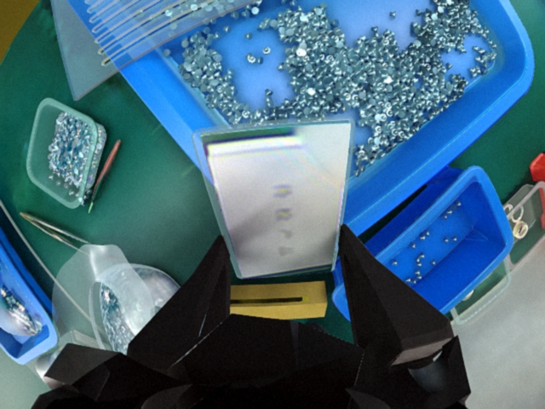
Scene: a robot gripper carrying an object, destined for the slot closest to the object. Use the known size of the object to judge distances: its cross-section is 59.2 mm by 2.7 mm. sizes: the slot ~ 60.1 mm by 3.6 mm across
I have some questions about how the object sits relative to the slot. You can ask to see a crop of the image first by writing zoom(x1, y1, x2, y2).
zoom(150, 90, 430, 370)
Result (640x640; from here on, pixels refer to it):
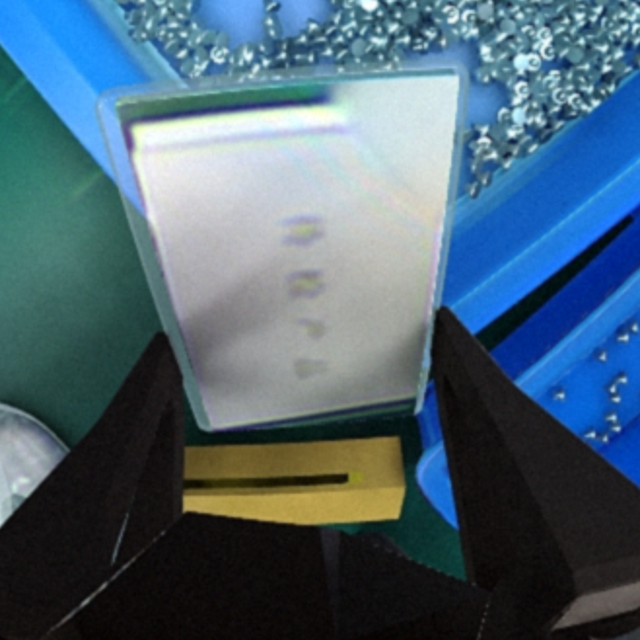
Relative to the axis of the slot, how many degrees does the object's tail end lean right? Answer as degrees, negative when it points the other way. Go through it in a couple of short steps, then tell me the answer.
Leading end at (310, 422)
50 mm back along its center line: (300, 298)
If it were straight, that would be at (299, 303)
The difference has a component of 2.0 px right
At about 4.91 px/mm, that's 2.0 / 4.91 = 0.4 mm
Its tail end leans asin(0.4 / 50) = 0° that way
So: 0
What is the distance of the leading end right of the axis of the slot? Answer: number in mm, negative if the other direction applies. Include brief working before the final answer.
Leading end at (310, 422), slot at (257, 482)
Gap along the axis ≈ 45.6 mm
Pushed straight in, it lands at (316, 489)
Its miss has a component of 56.6 px right
Scale that way ≈ 3.05 px/mm
Offset = 56.6 / 3.05 = 18.6 mm
So: 18.6
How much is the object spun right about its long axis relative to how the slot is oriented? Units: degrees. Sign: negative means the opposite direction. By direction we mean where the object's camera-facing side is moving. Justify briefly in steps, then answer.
Across its leading end, its midline runs from (201, 429) to (419, 412)
Matched to the slot, that would run from (201, 426) to (419, 415)
So it's rolled about 2° right
So: 2
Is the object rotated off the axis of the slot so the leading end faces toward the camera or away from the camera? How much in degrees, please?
Toward, 1°
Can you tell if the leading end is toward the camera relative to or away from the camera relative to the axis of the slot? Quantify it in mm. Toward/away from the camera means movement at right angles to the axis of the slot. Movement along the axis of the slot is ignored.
Toward, 6.2 mm
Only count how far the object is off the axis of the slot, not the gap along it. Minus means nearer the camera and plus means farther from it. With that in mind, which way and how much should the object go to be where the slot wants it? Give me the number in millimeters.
+6.2 mm
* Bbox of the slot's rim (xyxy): [168, 473, 349, 489]
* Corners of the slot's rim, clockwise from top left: (169, 479), (348, 473), (349, 483), (168, 489)
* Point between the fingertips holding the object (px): (303, 337)
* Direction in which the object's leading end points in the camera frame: [0.08, 0.70, 0.71]
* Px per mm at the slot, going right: 3.0
